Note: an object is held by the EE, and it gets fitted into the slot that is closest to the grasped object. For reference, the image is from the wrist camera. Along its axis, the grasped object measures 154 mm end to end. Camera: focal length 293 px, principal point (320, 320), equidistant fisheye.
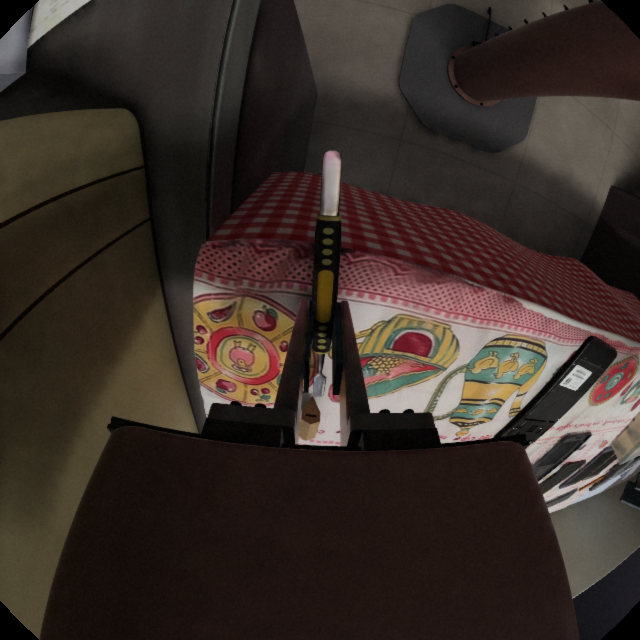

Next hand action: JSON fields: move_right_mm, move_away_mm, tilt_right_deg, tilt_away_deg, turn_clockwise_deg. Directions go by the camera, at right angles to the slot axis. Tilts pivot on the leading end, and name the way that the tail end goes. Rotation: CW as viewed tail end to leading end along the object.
{"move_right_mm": -1.6, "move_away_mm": -8.4, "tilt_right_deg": 7, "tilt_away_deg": 6, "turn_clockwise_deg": 0}
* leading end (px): (318, 396)
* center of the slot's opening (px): (311, 415)
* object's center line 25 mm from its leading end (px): (320, 374)
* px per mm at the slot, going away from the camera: 1.1
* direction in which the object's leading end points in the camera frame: [-0.04, 0.76, 0.64]
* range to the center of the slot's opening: 21.0 cm
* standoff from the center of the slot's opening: 12.6 mm
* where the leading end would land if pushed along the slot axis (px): (315, 407)
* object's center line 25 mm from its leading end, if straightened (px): (325, 372)
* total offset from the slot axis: 8.5 mm
